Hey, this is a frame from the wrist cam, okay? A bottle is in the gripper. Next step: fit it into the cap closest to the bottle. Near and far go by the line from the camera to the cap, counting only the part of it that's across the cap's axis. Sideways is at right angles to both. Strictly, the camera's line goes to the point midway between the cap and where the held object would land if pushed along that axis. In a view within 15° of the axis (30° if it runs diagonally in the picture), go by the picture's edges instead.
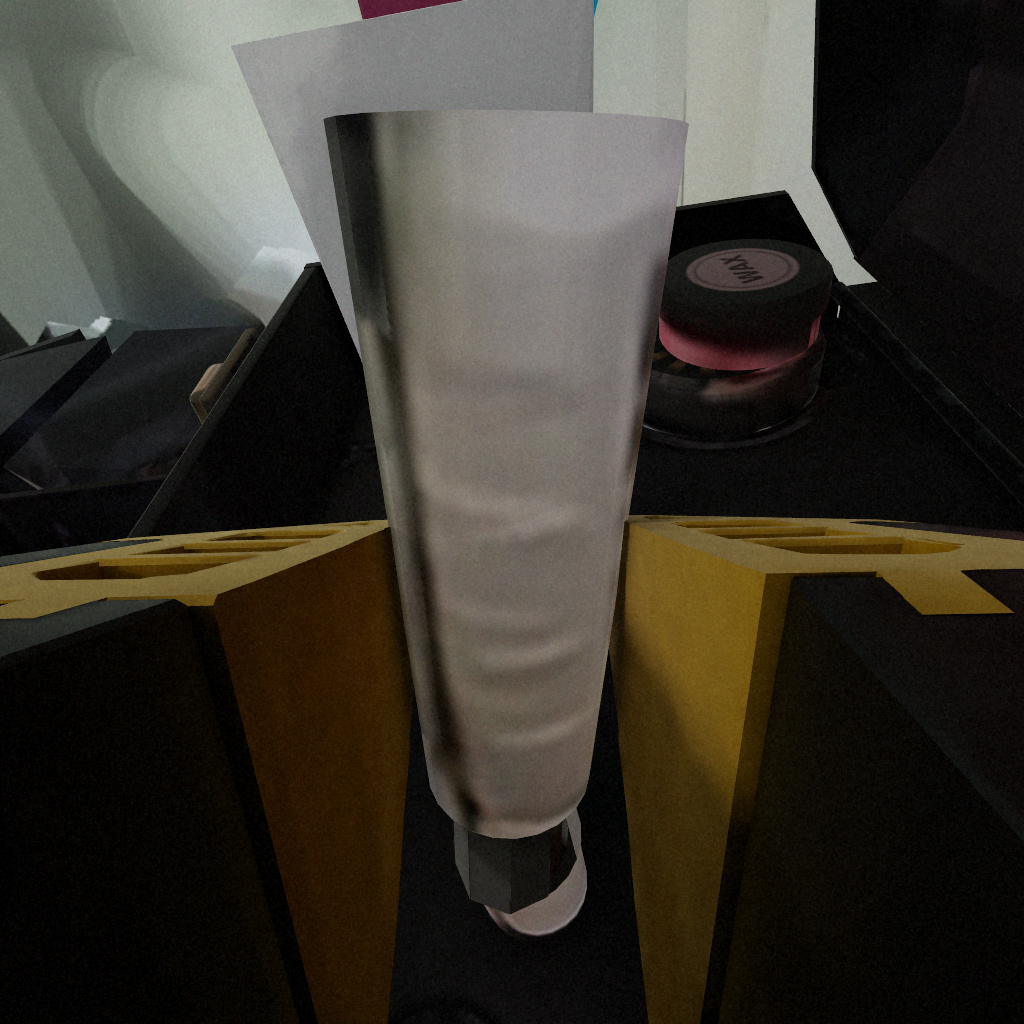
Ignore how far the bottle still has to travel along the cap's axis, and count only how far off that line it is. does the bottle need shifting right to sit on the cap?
yes

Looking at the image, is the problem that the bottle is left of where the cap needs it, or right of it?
It's left of it.

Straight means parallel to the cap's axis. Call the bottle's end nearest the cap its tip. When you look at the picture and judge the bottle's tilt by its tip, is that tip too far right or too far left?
The tip is too far left.

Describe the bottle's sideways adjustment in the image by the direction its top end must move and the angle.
Left, 13°

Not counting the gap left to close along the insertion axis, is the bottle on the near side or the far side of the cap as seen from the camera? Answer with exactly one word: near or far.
near

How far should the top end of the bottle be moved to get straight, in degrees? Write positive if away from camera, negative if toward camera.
-10°

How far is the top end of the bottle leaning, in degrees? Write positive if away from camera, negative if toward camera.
+10°
